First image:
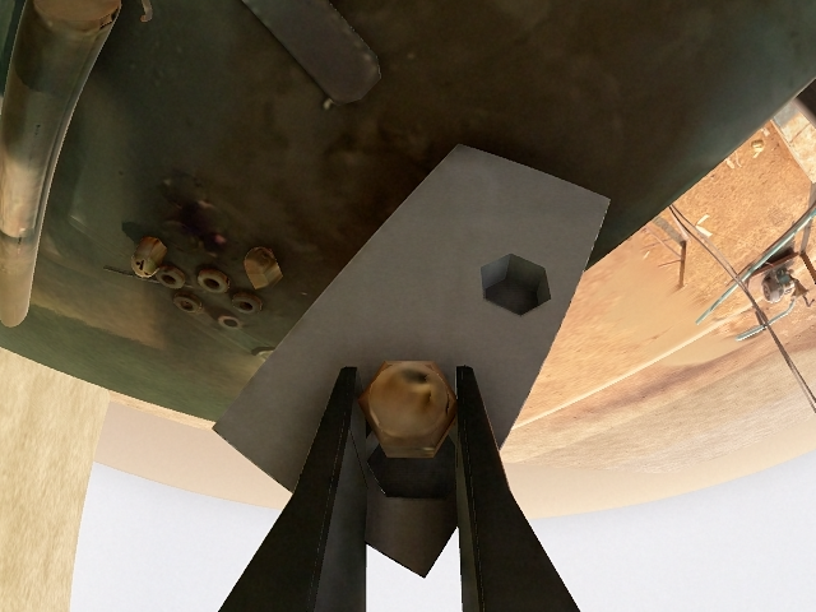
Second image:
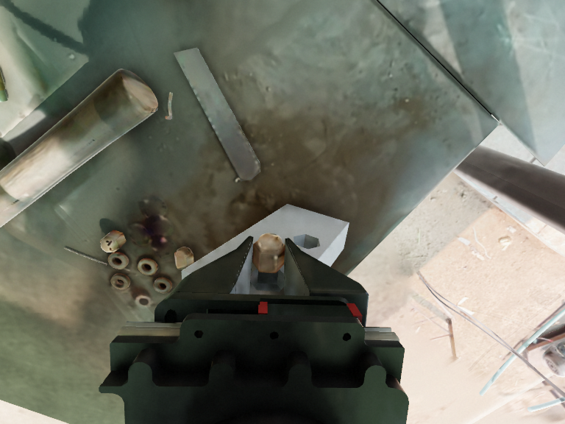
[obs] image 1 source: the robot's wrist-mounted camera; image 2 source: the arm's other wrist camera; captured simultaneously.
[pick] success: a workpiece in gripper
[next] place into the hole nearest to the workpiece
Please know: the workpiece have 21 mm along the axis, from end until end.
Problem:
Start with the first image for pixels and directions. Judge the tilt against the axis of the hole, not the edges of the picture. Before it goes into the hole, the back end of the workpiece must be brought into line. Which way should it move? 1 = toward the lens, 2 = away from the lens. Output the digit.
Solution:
2
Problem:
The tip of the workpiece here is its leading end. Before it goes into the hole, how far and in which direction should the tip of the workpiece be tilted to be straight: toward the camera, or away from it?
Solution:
5° toward the camera
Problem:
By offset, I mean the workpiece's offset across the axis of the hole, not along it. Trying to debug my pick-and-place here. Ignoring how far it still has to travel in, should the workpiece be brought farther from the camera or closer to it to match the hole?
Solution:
Closer
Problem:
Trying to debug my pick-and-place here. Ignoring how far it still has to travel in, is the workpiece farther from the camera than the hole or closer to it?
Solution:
Farther
